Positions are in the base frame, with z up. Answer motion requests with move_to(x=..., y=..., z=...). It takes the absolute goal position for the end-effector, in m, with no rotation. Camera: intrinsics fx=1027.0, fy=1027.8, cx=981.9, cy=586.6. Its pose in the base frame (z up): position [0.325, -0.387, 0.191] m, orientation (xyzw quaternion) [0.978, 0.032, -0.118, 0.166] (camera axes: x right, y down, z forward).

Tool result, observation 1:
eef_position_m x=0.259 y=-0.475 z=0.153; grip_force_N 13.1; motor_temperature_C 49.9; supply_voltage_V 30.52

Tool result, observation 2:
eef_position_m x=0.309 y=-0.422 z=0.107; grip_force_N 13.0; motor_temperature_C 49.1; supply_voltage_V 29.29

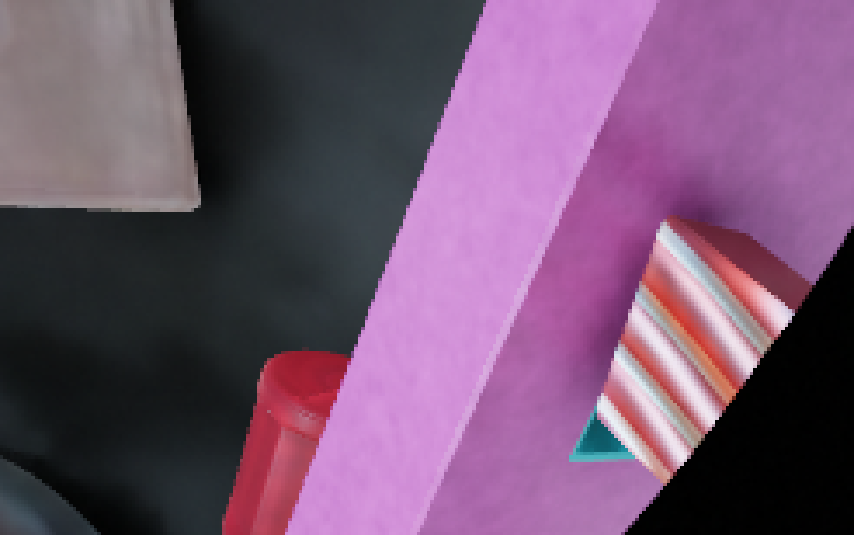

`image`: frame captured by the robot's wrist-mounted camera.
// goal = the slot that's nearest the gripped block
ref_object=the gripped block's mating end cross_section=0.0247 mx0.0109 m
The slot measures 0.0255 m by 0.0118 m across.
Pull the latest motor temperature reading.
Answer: 49.1 C
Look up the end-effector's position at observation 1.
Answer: x=0.259 y=-0.475 z=0.153
